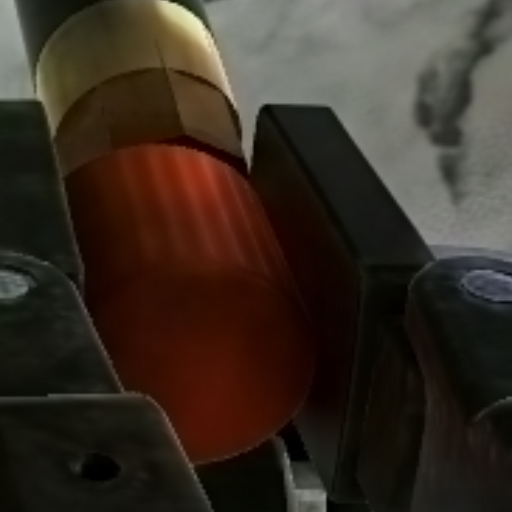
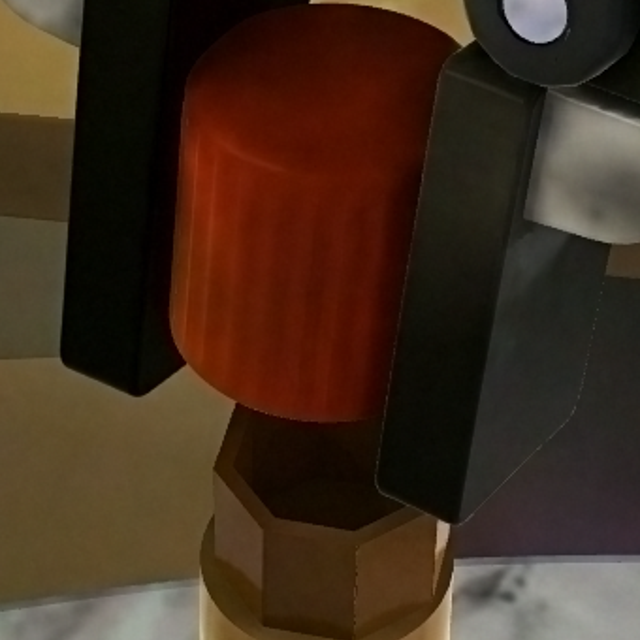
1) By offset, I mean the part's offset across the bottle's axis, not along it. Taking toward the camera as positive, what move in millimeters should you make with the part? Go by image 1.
-4.6 mm

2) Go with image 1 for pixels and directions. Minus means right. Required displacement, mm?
-2.5 mm

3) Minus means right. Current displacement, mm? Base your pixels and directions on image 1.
2.5 mm

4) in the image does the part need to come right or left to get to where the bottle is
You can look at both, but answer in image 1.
right

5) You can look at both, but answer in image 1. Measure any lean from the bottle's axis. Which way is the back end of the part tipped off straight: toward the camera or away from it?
The back end is tipped toward the camera.

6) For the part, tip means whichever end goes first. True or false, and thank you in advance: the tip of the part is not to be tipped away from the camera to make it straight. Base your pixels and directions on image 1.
True
